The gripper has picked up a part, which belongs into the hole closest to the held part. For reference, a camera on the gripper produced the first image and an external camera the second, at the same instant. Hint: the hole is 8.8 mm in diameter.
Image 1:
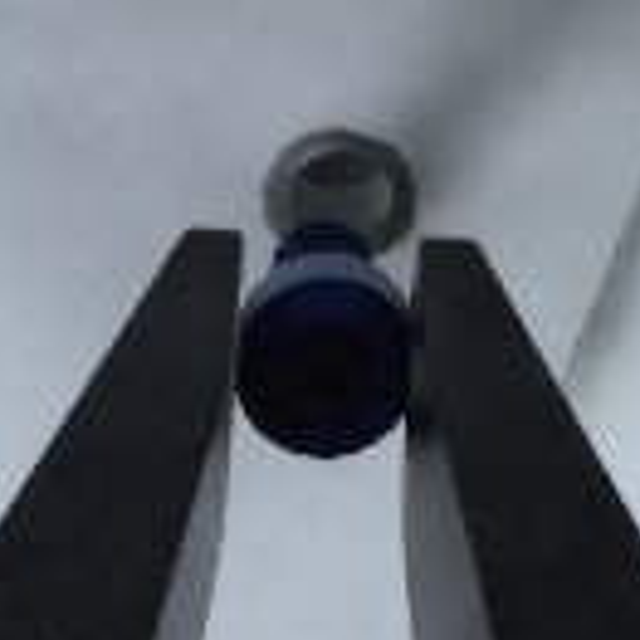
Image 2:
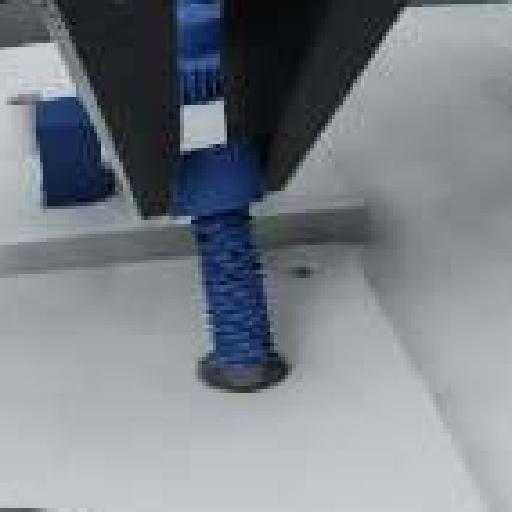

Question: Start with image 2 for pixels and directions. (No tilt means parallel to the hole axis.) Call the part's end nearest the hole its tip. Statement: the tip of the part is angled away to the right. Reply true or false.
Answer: true

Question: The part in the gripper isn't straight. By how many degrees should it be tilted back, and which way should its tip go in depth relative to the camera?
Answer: 17°, tip away from the camera

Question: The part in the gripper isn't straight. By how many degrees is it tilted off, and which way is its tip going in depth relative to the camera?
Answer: 17°, tip toward the camera

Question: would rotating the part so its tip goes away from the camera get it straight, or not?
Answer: yes

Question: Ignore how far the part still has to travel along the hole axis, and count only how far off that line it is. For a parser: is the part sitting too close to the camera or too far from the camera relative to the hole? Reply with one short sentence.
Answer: It is too close to the camera.

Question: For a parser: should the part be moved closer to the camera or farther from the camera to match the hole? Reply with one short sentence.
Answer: It should be moved farther from the camera.

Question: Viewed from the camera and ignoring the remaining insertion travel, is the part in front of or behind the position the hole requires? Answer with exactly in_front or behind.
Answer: in_front
